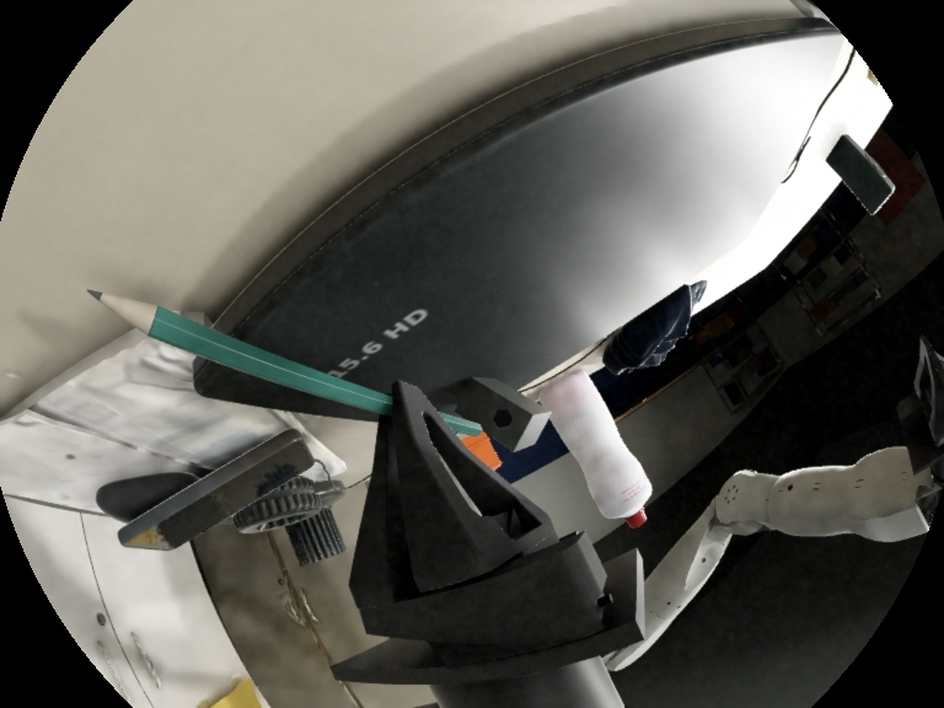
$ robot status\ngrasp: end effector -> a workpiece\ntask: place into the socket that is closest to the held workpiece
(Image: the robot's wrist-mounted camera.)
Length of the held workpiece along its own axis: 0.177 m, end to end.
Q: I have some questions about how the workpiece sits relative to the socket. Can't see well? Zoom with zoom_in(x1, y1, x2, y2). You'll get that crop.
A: zoom_in(410, 370, 540, 500)
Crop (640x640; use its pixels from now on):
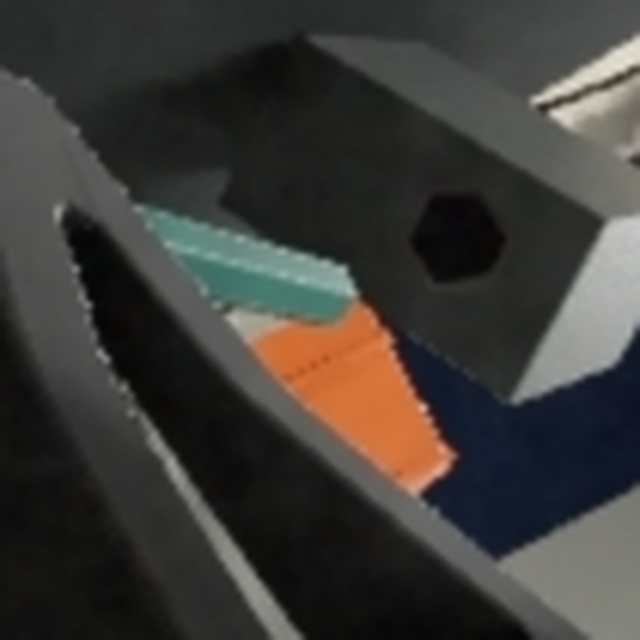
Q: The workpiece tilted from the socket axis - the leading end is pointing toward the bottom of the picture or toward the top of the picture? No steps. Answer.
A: down
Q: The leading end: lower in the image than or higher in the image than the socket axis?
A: lower
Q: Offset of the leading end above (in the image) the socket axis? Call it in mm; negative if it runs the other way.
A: -4.0
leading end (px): x=330, y=296
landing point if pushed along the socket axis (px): x=427, y=278
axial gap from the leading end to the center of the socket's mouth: 23.6 mm
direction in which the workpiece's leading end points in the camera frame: [0.46, 0.31, 0.83]
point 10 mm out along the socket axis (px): x=419, y=246
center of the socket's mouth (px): x=457, y=240
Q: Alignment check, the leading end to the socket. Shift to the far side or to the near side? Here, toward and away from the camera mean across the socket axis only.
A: near side
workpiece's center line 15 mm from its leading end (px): x=265, y=280
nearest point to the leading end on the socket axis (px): x=362, y=255
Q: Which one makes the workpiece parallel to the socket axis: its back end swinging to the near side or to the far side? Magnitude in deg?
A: 5.5° to the far side
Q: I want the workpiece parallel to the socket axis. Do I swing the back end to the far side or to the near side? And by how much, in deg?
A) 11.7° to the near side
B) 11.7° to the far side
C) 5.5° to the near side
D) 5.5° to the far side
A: D
